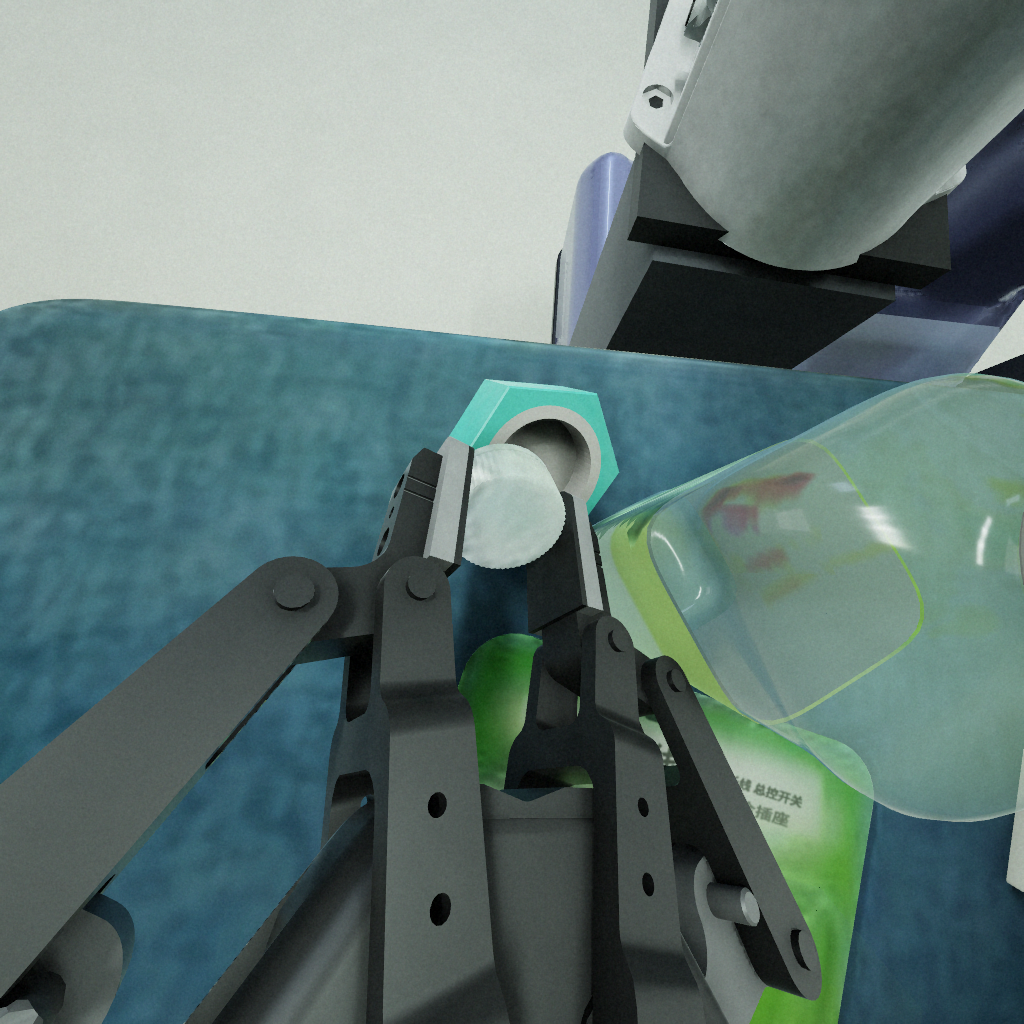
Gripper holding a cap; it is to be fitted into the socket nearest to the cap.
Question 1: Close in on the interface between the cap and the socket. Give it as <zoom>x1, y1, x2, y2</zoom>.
<zoom>310, 270, 680, 640</zoom>
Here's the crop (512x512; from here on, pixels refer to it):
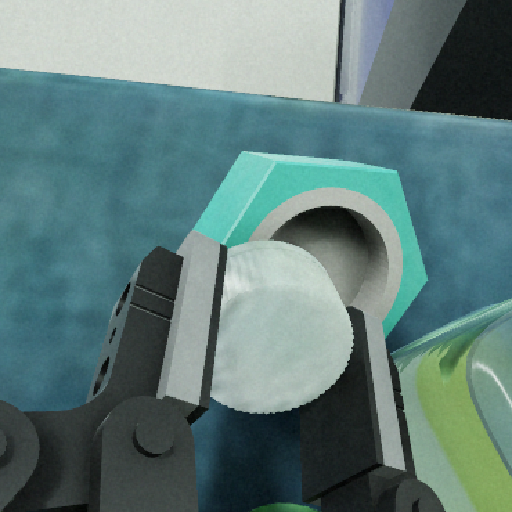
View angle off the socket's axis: 30°
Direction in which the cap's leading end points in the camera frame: [-0.17, -0.58, 0.80]
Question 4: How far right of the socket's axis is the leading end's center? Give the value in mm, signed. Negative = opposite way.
-17.0
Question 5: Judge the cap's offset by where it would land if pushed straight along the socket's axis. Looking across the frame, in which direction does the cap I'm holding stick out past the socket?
To the left.
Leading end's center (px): [261, 307]
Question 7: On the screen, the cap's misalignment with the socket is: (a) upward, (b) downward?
(b) downward
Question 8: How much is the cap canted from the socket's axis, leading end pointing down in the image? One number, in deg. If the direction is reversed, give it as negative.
-11
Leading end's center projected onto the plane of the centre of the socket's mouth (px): [254, 299]
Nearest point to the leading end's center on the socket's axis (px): [332, 287]
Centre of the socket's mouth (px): [323, 280]
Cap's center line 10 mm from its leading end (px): [268, 333]
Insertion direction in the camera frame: [-0.34, -0.39, 0.86]
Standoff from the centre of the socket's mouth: 5.0 mm
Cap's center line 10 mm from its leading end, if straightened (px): [276, 324]
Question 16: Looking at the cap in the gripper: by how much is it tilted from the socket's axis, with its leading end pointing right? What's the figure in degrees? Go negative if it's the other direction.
9
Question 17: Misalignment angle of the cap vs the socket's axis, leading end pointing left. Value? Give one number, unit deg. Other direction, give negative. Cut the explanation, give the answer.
-9
